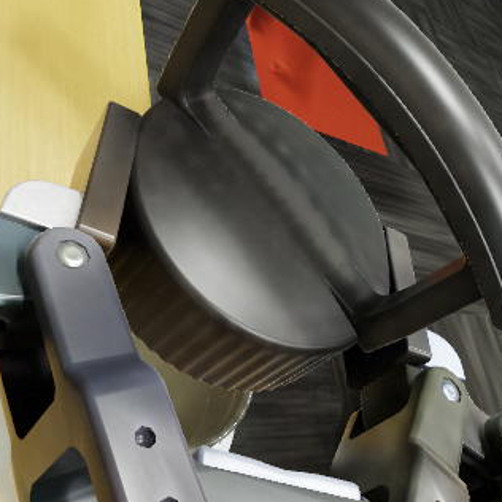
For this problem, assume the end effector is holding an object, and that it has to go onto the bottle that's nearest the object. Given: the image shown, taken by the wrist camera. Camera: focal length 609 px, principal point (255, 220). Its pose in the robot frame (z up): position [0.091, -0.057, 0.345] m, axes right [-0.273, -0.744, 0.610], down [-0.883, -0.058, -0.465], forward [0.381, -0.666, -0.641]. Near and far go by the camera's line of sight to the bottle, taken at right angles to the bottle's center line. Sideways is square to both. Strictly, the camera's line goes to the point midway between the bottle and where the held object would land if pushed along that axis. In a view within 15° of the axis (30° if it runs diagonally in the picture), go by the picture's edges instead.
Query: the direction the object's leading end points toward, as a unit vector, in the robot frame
[-0.05, -0.07, -1.00]
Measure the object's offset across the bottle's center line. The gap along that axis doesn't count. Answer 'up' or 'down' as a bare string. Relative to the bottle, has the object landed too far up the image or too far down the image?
up
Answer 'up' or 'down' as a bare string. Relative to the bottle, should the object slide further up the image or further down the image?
down
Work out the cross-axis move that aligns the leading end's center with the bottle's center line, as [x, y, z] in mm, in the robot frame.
[-10.4, -2.1, 0.0]
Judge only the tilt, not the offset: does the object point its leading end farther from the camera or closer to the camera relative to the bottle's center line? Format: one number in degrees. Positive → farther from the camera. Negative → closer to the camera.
2
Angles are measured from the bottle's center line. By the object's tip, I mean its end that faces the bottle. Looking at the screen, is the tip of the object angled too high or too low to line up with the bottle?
Too low
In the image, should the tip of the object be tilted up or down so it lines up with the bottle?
up
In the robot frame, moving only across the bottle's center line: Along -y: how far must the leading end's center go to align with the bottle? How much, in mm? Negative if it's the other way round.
2.1
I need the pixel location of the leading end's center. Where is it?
(223, 255)
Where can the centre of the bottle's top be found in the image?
(173, 338)
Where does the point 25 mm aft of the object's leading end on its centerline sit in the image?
(281, 199)
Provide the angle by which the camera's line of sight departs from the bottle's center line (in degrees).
38
